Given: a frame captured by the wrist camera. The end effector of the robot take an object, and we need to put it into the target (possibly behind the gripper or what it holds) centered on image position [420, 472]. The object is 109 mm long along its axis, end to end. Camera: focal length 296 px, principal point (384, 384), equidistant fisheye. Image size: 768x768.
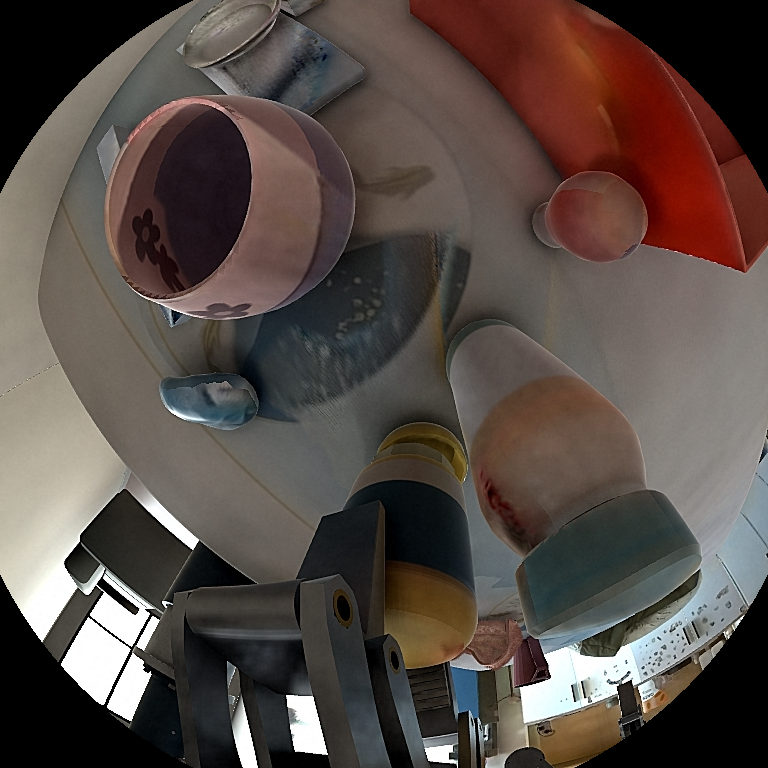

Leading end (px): (410, 480)
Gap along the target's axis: 12.6 mm
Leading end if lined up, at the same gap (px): (421, 485)
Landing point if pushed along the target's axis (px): (411, 467)
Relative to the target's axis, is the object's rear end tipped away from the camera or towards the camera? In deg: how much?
Towards, 8 deg
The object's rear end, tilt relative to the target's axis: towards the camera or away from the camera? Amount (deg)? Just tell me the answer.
Towards, 8 deg
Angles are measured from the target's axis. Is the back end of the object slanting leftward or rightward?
It slants leftward.
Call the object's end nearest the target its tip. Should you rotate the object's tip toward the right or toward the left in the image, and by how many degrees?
Toward the left, 4°
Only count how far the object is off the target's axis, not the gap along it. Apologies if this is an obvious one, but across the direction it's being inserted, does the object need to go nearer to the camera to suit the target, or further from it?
further
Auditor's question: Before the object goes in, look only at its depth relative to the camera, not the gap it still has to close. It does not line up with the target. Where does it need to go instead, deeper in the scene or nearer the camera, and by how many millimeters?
Deeper in the scene, 4.5 mm
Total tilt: 9 deg
